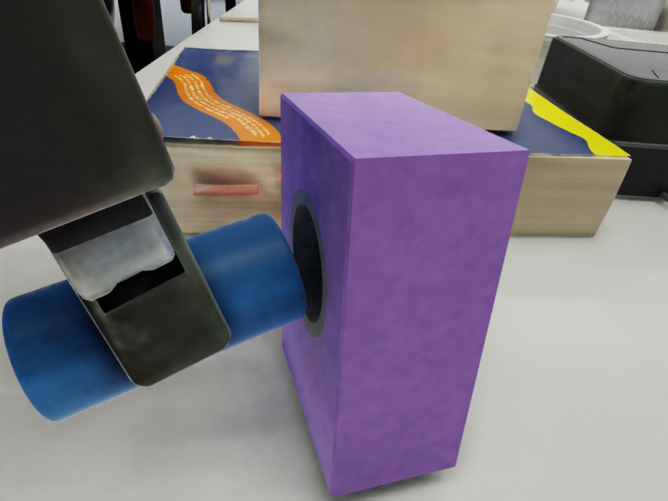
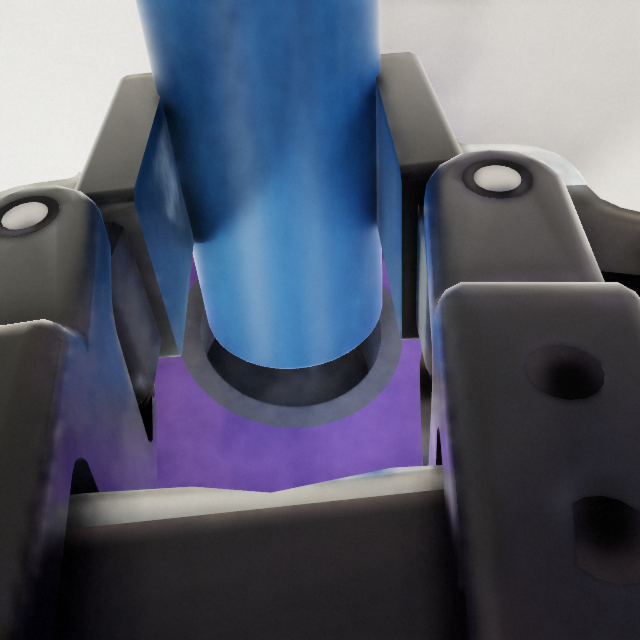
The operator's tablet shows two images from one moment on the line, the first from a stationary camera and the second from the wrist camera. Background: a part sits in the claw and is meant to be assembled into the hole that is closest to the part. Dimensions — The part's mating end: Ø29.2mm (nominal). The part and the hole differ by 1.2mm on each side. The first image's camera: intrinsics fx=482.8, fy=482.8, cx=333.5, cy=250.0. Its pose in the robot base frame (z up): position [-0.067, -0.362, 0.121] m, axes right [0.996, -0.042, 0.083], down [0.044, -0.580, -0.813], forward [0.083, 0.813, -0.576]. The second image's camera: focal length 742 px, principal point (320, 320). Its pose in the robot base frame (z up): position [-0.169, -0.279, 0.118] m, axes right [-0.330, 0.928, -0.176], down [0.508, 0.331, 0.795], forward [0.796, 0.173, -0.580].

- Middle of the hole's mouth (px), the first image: (306, 263)
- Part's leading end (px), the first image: (283, 264)
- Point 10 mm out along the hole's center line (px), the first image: (268, 267)
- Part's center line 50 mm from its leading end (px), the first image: (81, 341)
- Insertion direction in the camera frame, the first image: [0.96, -0.10, 0.28]
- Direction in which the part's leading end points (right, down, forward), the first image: [0.89, -0.34, 0.32]
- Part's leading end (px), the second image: (295, 308)
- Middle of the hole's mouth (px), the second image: (291, 326)
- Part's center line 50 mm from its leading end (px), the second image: (260, 4)
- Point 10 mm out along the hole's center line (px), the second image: (295, 291)
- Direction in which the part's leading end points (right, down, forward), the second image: [0.06, 0.73, 0.68]
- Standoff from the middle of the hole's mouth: 5.9 mm
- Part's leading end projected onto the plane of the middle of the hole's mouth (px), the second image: (293, 327)
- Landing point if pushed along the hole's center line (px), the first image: (305, 262)

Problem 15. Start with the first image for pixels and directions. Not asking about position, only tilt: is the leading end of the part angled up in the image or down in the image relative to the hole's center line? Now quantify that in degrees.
Up, 14°

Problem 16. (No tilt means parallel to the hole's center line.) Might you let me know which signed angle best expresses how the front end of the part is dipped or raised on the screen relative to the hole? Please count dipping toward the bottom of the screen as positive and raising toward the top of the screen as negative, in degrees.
-14°

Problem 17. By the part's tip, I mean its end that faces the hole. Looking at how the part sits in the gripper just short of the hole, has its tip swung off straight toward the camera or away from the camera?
Its tip has swung 3° away from the camera.

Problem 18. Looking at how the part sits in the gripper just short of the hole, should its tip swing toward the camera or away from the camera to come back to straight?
Its tip should swing 3° toward the camera.

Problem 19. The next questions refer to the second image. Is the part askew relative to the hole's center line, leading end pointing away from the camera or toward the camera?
Toward

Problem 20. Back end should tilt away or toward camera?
toward

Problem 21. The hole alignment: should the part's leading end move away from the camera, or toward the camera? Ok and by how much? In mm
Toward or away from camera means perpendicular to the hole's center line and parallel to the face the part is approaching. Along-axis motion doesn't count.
Away, 0.2 mm

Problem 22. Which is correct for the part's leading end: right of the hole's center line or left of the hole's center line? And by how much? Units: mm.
Right, 0.2 mm
